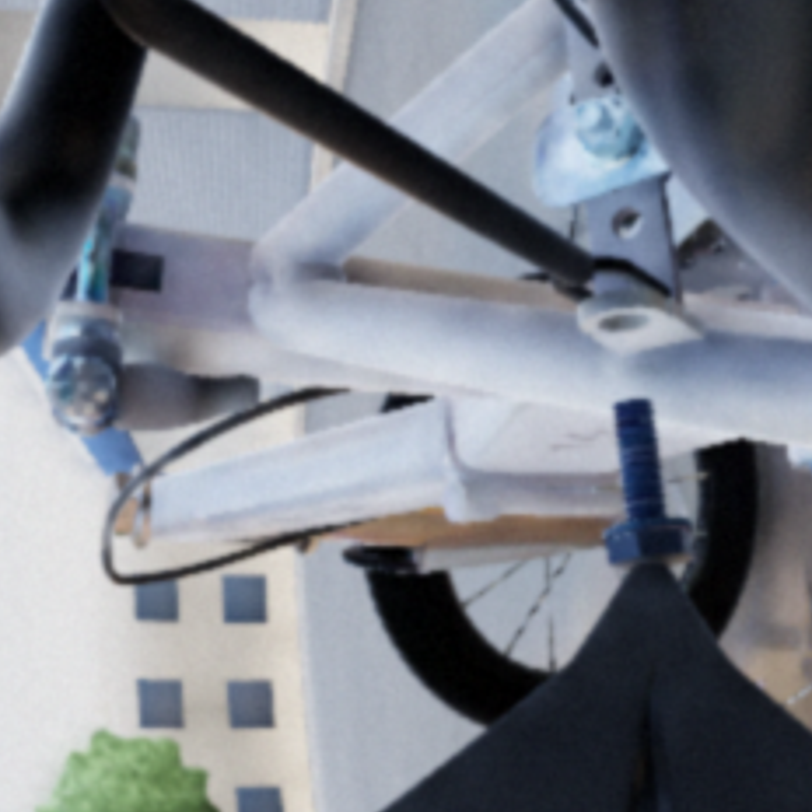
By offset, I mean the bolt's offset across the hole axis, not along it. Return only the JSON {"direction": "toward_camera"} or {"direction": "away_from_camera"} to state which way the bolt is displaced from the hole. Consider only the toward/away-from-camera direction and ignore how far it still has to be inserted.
{"direction": "away_from_camera"}
